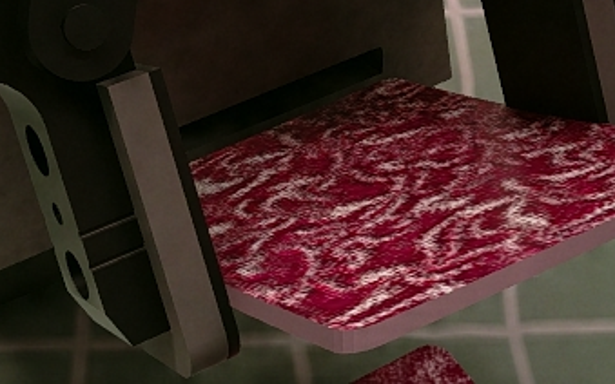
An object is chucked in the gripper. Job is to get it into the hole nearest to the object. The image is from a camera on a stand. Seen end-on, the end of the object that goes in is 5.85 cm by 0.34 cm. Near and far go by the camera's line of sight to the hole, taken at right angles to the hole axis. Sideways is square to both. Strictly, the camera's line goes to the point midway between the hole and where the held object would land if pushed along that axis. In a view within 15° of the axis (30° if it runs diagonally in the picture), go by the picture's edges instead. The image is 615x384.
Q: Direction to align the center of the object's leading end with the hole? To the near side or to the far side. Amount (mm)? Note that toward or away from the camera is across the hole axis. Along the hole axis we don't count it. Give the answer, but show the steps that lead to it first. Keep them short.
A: Leading end at (241, 147), hole at (228, 121)
Gap along the axis ≈ 3.6 mm
Pushed straight in, it lands at (230, 139)
Its miss has a component of 12.1 px to the far side
Scale that way ≈ 5.05 px/mm
Offset = 12.1 / 5.05 = 2.4 mm
Answer: Near side, 2.4 mm
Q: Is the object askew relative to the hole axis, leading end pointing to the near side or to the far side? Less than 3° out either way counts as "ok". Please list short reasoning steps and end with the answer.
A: If it were straight, the object would be seen about 36° from end-on
It's seen about 25° from end-on
Its back end leans 36 - 25 = 11° to the near side, so its leading end points to the far side
Answer: Far side
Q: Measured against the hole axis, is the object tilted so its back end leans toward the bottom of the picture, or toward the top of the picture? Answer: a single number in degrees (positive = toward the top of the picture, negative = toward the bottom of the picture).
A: 9
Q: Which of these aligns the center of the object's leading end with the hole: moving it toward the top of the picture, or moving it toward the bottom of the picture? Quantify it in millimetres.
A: Up, 2.1 mm
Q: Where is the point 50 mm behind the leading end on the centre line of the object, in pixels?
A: (399, 194)
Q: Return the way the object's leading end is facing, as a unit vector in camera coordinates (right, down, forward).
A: [-0.49, -0.09, 0.87]
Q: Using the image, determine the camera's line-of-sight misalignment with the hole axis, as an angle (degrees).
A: 35°
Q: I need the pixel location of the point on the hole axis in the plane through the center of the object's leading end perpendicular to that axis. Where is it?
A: (239, 129)
